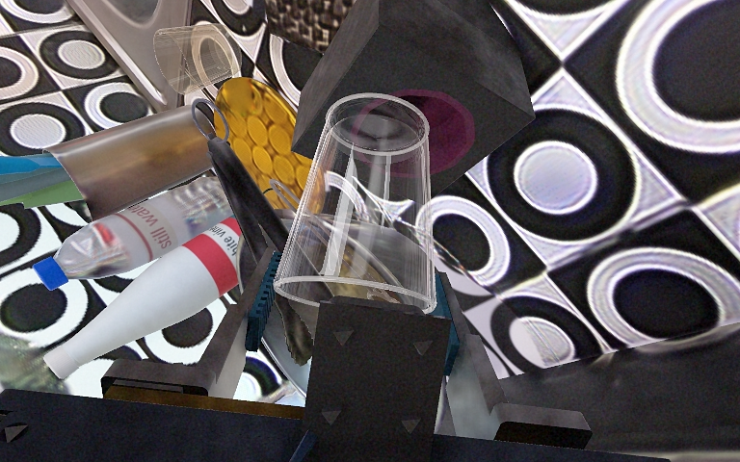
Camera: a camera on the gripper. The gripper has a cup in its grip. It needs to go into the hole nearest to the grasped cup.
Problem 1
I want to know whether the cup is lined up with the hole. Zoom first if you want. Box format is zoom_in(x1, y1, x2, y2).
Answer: zoom_in(180, 0, 610, 430)
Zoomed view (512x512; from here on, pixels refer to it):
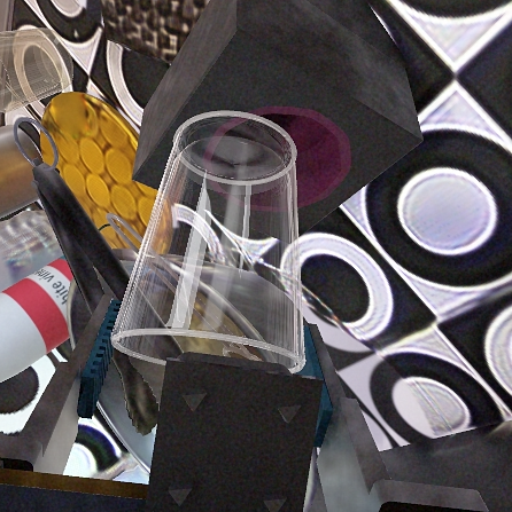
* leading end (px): (234, 149)
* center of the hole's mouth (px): (276, 165)
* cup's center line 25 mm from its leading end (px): (227, 202)
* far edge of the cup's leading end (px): (238, 182)
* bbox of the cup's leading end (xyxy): [173, 109, 296, 182]
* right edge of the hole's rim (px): (343, 164)
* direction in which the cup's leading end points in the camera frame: [0.12, -0.93, 0.34]
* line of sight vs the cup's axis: 56°
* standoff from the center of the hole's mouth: 6.5 mm
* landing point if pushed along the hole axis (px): (235, 139)
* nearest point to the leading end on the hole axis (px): (276, 176)

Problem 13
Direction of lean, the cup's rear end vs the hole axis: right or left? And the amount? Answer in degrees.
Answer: left, 6°

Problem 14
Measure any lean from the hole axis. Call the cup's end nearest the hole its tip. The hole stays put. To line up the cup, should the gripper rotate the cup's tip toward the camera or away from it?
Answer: Rotate the tip 12° away from the camera.

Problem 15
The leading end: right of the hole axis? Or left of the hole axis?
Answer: left

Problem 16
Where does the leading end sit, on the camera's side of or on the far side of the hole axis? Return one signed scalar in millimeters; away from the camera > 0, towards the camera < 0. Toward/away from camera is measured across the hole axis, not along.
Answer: -16.3
